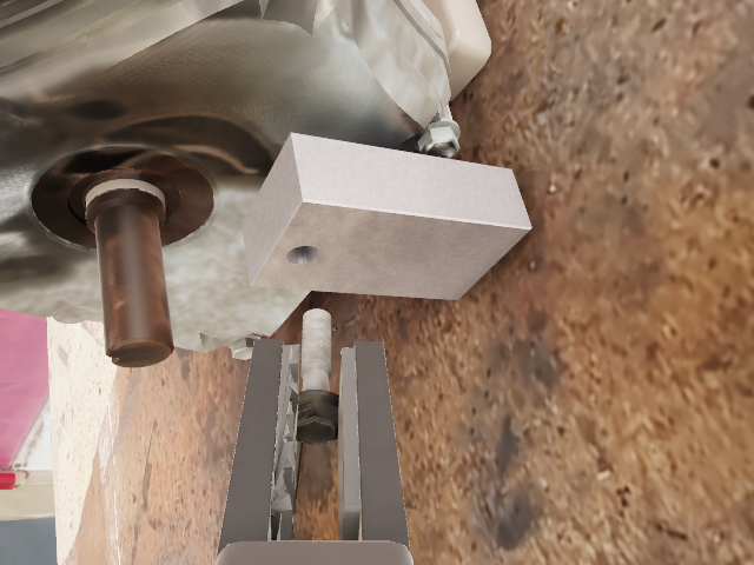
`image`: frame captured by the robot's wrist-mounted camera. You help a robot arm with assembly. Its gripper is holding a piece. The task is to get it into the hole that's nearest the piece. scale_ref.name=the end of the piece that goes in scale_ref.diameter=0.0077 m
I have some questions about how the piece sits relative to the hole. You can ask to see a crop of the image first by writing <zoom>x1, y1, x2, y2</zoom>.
<zoom>170, 170, 440, 440</zoom>
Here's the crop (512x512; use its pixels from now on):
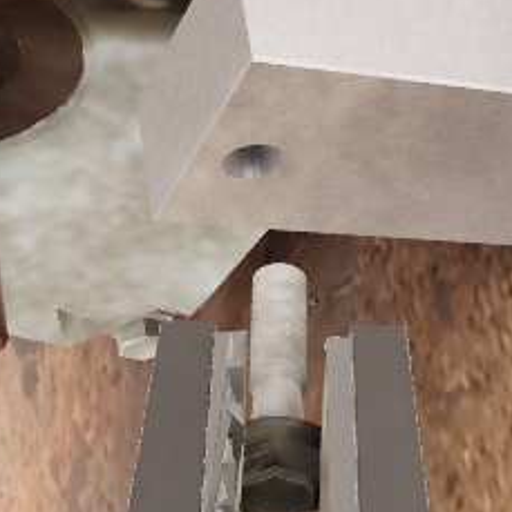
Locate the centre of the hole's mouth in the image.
[252, 162]
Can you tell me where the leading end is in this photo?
[279, 281]
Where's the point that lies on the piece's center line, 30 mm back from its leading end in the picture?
[276, 452]
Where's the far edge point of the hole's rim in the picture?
[255, 178]
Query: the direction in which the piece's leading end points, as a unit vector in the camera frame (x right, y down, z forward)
[-0.04, -0.70, 0.71]
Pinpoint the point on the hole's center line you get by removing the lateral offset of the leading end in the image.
[273, 283]
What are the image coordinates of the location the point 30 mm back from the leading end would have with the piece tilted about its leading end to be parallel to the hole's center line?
[314, 478]
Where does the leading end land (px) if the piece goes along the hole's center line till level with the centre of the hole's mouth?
[258, 160]
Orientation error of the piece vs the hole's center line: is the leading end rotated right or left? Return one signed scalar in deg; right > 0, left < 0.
+8
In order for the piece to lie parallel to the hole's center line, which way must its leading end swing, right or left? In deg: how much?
left, 8°
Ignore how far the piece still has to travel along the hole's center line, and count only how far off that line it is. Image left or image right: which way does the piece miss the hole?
Image right
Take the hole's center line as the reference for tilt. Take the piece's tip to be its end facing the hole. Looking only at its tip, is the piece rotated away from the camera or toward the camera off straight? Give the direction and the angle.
Away from the camera, 16°
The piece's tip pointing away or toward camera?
away
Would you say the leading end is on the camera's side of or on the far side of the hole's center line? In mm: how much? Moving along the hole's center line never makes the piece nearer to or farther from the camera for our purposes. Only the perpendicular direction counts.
0 mm
